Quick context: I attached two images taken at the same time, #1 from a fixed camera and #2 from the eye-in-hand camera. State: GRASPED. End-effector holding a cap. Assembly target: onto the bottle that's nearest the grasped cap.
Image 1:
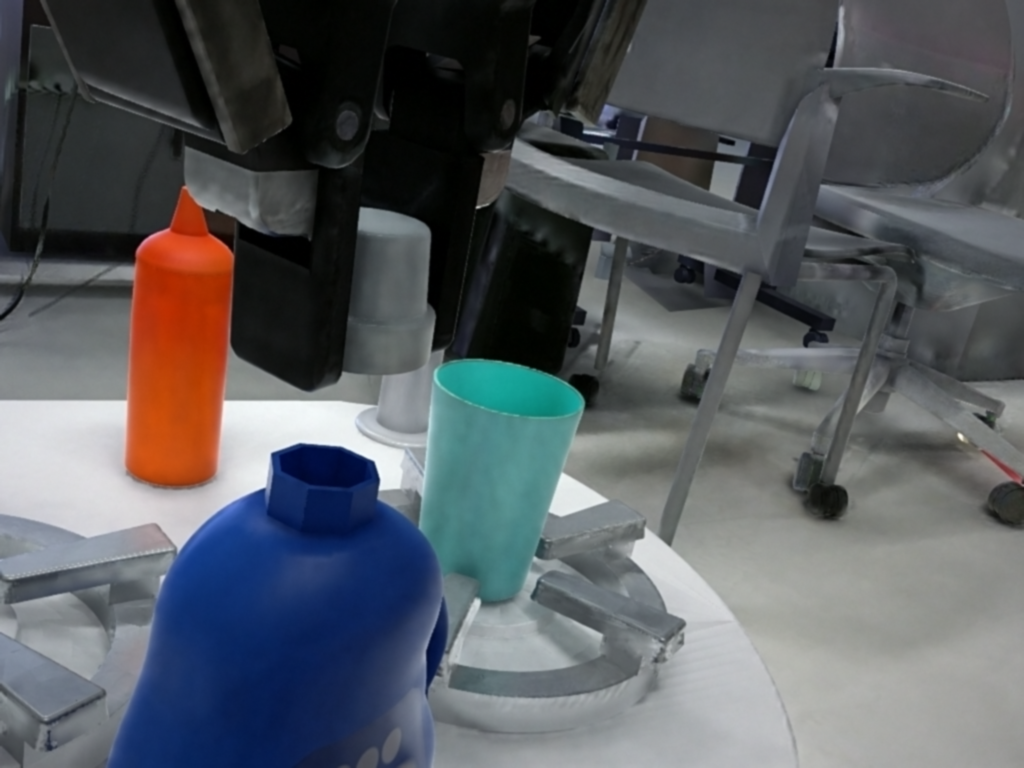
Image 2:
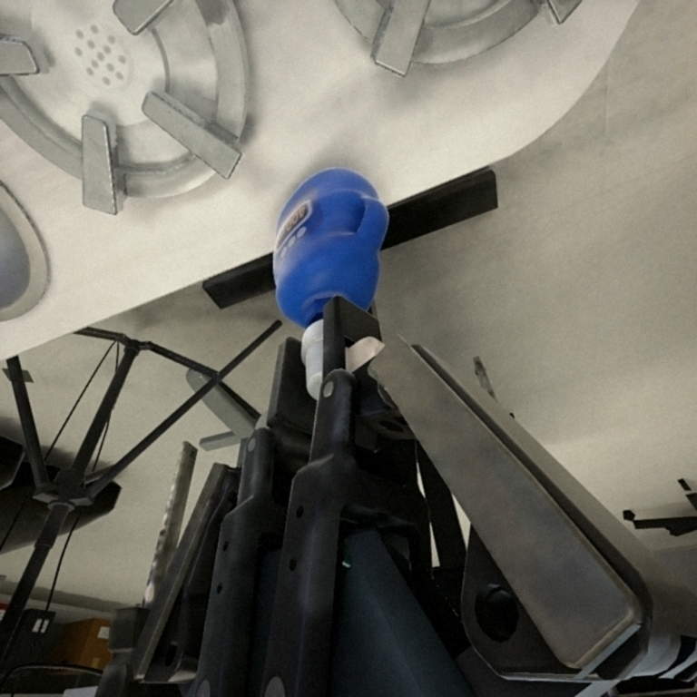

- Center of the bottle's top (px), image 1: (325, 466)
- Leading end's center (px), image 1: (359, 350)
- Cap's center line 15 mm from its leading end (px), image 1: (369, 268)
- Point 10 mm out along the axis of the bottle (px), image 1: (333, 413)
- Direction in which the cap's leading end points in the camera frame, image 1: [-0.17, 0.93, 0.34]
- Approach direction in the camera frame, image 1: [-0.20, 0.92, 0.33]
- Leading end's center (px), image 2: (334, 341)
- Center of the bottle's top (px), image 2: (327, 325)
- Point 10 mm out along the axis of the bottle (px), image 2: (327, 341)
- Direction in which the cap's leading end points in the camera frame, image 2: [-0.03, -0.71, 0.71]
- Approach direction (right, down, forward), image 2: [-0.06, -0.70, 0.71]
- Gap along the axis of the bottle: 19.1 mm
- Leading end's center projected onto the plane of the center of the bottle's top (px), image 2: (333, 310)
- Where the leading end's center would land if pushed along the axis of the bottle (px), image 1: (343, 448)
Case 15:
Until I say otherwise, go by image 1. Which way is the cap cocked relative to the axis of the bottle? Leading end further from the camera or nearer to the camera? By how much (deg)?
0°
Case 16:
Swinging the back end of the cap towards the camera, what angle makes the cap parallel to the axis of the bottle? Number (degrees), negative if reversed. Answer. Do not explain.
0
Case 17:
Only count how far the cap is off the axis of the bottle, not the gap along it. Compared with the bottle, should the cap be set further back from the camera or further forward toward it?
Further forward
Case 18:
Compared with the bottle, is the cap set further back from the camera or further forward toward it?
Further back
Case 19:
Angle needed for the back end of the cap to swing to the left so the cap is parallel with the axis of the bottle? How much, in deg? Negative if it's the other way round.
-2
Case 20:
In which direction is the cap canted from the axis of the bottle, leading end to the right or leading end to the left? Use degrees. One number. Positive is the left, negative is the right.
-2
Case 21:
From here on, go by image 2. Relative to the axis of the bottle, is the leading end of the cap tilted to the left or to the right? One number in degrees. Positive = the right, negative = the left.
2
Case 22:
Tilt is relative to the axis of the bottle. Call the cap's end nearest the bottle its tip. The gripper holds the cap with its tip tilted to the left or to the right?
The tip is tilted to the right.
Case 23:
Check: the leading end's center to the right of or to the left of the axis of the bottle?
Right
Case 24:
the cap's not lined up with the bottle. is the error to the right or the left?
to the right
